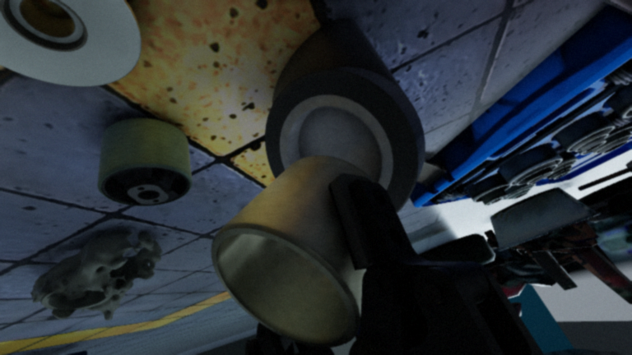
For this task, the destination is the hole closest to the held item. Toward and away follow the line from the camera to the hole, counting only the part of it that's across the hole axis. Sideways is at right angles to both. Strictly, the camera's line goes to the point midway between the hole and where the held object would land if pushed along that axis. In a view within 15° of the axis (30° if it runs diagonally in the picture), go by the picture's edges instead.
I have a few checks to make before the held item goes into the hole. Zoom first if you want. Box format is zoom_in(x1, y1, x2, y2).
zoom_in(170, 5, 520, 355)
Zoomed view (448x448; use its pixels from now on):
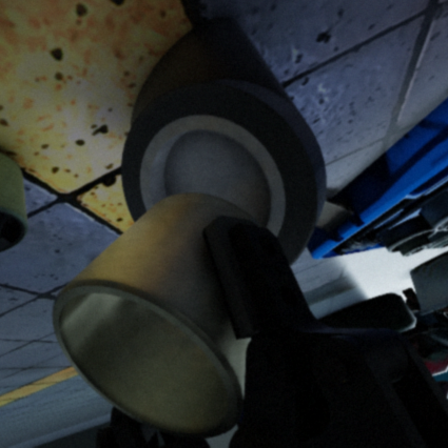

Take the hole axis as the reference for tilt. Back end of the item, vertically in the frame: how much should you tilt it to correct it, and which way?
7°, up

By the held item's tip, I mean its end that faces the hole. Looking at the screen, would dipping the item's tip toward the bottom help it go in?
Yes

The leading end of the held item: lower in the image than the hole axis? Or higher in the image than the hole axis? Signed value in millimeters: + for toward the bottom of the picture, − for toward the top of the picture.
+22.7

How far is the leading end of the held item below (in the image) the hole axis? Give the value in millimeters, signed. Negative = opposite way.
+22.7
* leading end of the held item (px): (205, 260)
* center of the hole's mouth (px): (205, 197)
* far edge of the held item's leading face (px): (167, 291)
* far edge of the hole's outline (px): (170, 232)
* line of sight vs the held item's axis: 43 degrees
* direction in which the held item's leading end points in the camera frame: [0.41, -0.48, 0.78]
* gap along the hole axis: 28.7 mm
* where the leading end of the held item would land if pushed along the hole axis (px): (229, 233)
